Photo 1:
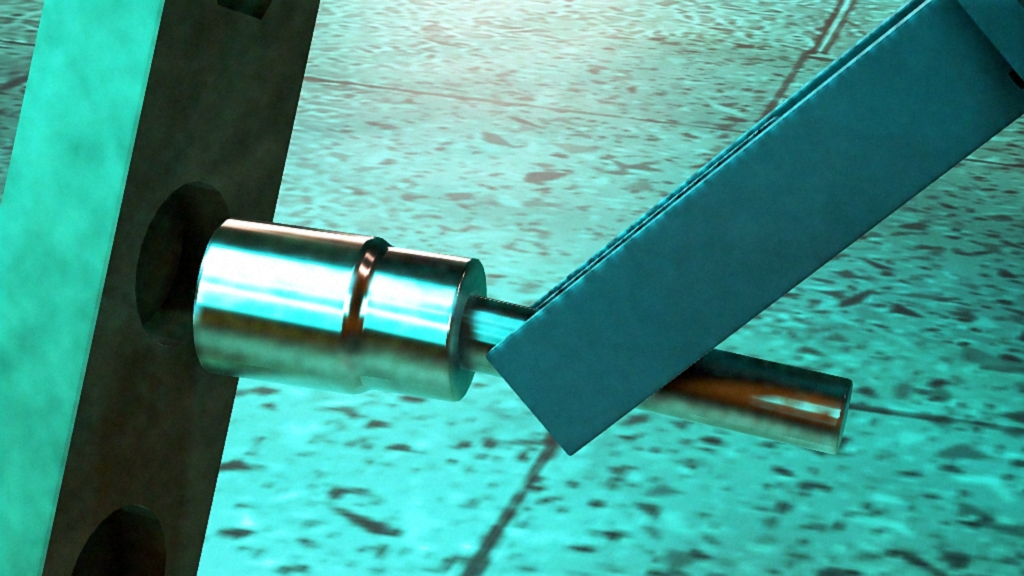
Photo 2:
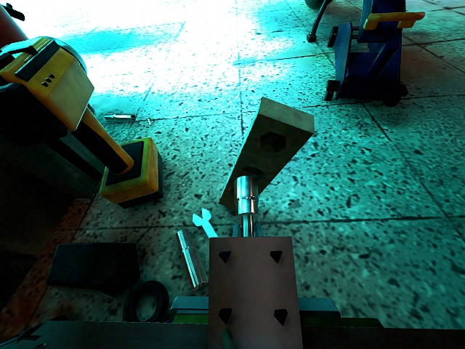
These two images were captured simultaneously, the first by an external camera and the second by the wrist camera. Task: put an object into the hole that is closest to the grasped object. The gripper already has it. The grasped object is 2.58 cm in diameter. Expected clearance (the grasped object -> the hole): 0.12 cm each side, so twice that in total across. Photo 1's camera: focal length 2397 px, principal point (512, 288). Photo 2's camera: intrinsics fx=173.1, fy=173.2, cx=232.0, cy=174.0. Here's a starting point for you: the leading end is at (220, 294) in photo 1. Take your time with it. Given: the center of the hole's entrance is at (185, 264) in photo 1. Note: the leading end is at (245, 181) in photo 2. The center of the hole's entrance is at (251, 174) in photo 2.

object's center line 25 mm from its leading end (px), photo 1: (366, 315)
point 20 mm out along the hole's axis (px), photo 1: (286, 288)
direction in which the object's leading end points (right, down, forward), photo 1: [-0.97, -0.14, 0.21]
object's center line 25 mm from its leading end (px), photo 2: (246, 201)
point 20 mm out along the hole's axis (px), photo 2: (248, 188)
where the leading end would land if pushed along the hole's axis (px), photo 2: (247, 174)
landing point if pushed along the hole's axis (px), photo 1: (166, 281)
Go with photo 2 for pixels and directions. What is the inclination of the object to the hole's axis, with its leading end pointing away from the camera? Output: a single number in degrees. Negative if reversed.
2
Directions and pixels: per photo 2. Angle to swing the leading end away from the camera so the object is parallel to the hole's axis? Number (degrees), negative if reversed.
-2
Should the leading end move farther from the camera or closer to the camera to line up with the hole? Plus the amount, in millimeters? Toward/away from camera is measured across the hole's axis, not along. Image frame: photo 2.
2.3 mm closer
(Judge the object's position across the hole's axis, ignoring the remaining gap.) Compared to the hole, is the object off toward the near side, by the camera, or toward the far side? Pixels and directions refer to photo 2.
Toward the far side, 2.3 mm.
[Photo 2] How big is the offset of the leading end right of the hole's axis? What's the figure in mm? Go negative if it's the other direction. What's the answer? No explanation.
-5.2
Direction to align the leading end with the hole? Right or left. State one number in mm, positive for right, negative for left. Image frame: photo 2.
5.2
